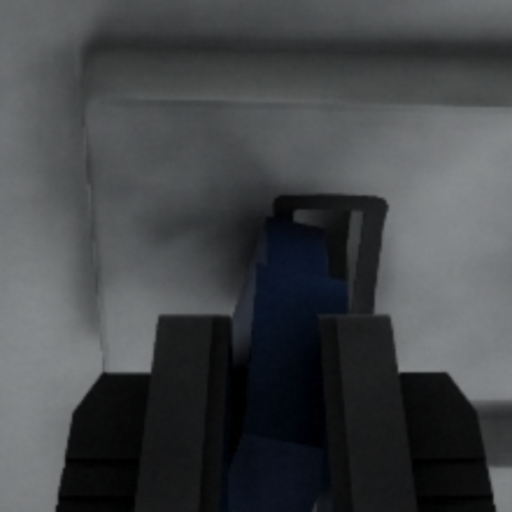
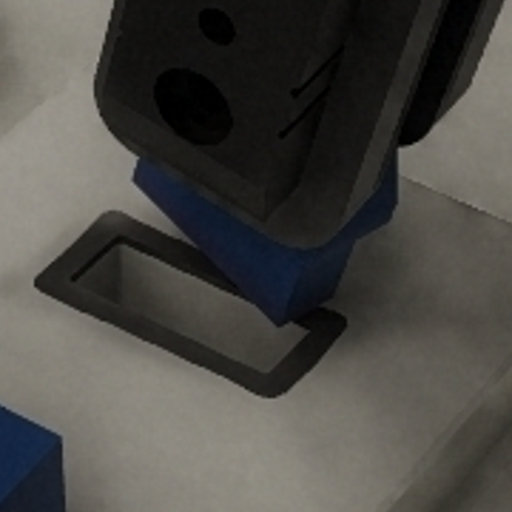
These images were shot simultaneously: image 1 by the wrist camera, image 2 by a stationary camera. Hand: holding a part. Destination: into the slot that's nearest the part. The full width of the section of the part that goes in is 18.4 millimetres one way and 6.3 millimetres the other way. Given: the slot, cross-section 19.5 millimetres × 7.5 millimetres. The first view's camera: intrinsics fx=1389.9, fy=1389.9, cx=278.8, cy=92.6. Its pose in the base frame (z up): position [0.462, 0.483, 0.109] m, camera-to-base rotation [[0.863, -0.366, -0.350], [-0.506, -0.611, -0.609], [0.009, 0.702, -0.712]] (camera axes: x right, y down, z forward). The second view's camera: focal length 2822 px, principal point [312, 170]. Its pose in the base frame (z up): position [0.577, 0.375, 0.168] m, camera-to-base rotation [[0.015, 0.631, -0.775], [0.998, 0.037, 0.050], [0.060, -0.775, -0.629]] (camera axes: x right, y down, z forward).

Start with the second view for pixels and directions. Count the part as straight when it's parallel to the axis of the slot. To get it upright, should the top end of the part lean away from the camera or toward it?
away

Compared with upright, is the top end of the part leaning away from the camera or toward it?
toward

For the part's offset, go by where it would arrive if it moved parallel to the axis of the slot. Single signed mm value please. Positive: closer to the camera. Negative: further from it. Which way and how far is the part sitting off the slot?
-4.7

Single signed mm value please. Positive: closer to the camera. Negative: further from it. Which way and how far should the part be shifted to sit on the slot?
4.7

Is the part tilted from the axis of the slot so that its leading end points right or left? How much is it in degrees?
11 degrees left

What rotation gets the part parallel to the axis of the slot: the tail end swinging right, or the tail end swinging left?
Left

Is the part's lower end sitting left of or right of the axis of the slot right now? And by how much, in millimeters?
3.0 mm right

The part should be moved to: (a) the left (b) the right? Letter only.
a

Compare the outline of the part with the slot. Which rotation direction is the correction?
Counterclockwise

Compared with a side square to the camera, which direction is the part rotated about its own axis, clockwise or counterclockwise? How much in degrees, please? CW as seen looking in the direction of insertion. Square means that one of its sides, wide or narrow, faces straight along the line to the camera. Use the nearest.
33 degrees clockwise
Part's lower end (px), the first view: [272, 289]
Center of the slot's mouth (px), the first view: [323, 268]
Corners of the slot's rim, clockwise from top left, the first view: [293, 208], [366, 210], [351, 322], [284, 321]
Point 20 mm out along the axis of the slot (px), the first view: [330, 430]
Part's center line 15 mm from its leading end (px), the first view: [273, 388]
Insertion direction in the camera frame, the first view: [-0.01, -0.70, 0.71]
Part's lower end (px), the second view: [231, 238]
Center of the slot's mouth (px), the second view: [191, 302]
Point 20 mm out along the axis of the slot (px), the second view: [199, 107]
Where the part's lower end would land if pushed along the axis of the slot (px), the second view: [229, 266]
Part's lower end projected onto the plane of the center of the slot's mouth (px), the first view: [272, 266]

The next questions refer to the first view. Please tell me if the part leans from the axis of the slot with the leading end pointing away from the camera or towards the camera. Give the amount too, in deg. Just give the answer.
13 degrees away

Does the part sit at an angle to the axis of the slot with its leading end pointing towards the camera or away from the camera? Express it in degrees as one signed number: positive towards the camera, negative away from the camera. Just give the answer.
-13
